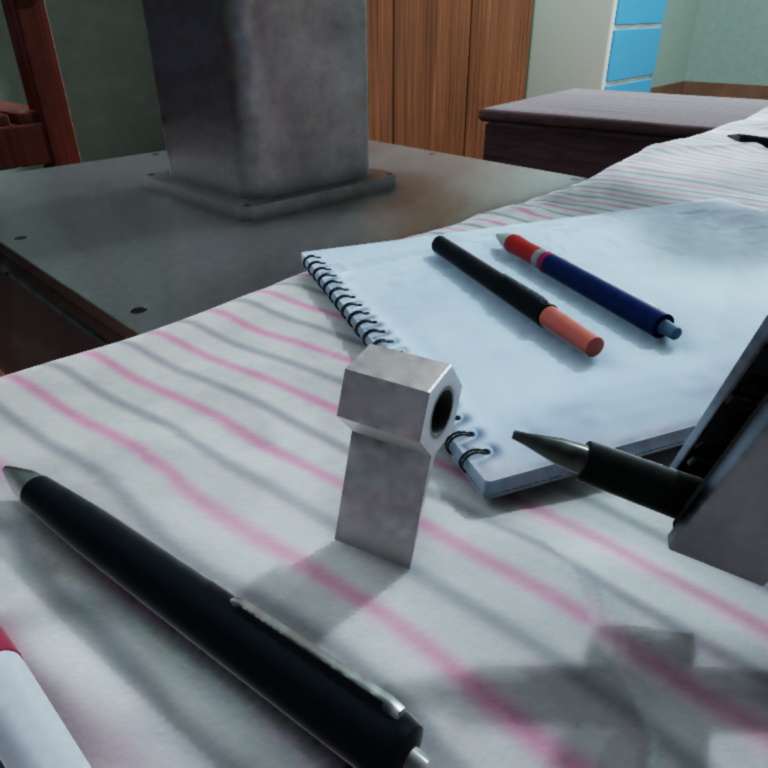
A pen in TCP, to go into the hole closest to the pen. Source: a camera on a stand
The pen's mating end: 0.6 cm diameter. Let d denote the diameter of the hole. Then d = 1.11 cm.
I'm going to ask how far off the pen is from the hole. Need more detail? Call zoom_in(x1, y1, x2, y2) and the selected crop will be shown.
zoom_in(390, 280, 640, 530)
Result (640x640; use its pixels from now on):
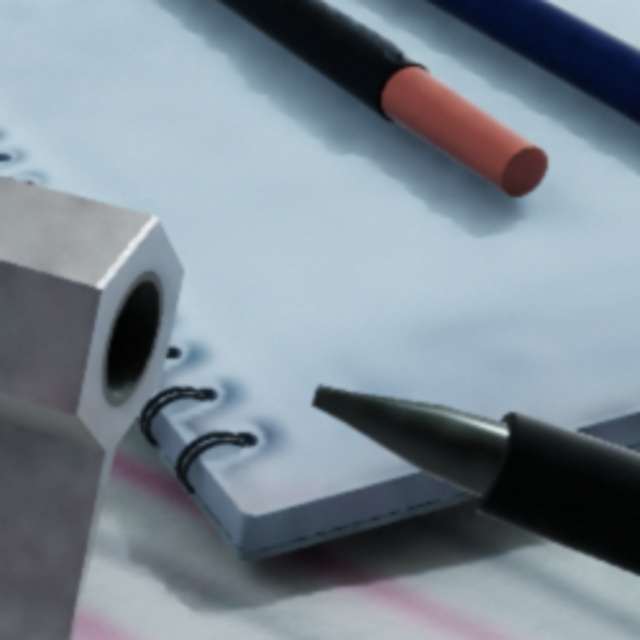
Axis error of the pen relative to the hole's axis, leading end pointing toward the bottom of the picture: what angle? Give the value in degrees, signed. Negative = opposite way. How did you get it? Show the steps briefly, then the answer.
Leading end at (315, 395)
20 mm back along its center line: (537, 476)
If it were straight, that would be at (546, 463)
The difference has a component of 15.6 px toward the bottom of the picture
At about 11.88 px/mm, that's 15.6 / 11.88 = 1.3 mm
Its back end leans asin(1.3 / 20) = 4° that way, so its leading end points toward the top of the picture
Answer: -4
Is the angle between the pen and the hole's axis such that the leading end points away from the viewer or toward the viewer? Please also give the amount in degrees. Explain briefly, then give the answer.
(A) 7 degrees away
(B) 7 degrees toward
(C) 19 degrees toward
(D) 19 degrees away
If it were straight, the pen would be seen about 76° from end-on
It's seen about 95° from end-on
Its back end leans 95 - 76 = 19° away from the viewer, so its leading end points toward the viewer
Answer: C
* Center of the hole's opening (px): (133, 338)
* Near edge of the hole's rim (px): (112, 332)
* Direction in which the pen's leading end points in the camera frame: [-0.93, -0.34, 0.12]
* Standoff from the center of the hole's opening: 17.6 mm
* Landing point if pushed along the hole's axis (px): (133, 341)
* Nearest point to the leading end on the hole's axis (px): (315, 392)
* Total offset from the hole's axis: 0.3 mm
